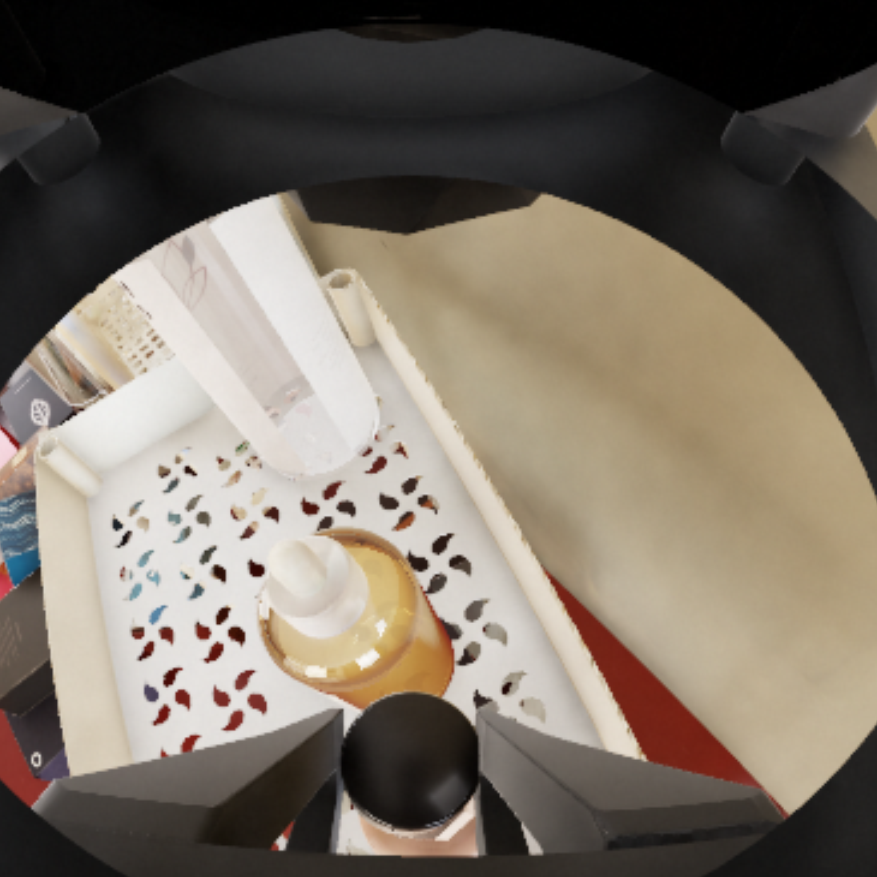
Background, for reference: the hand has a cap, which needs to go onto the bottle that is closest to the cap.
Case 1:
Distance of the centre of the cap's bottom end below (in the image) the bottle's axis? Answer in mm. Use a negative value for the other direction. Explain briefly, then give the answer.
Leading end at [406, 773], bottle at [418, 791]
Gap along the axis ≈ 3.9 mm
Pushed straight on, it lands at [410, 775]
Its miss has a component of 17.0 px toward the top of the picture
Scale that way ≈ 4.56 px/mm
Offset = 17.0 / 4.56 = 3.7 mm
Answer: -3.7
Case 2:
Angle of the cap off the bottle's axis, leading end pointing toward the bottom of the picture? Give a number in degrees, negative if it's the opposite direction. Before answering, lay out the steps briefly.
Leading end at [406, 773]
10 mm back along its center line: [406, 767]
If it were straight, that would be at [395, 768]
The difference has a component of 0.3 px toward the top of the picture
At about 5.02 px/mm, that's 0.3 / 5.02 = 0.1 mm
Its back end leans asin(0.1 / 10) = 1° that way, so its leading end points toward the bottom of the picture
Answer: 1
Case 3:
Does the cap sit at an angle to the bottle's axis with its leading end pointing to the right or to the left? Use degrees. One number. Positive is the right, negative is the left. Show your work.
Leading end at [406, 773]
10 mm back along its center line: [406, 767]
If it were straight, that would be at [395, 768]
The difference has a component of 10.9 px to the right
At about 4.99 px/mm, that's 10.9 / 4.99 = 2.2 mm
Its back end leans asin(2.2 / 10) = 13° that way, so its leading end points to the left
Answer: -13
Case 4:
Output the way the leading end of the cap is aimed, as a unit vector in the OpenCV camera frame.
[0.03, 0.41, 0.91]
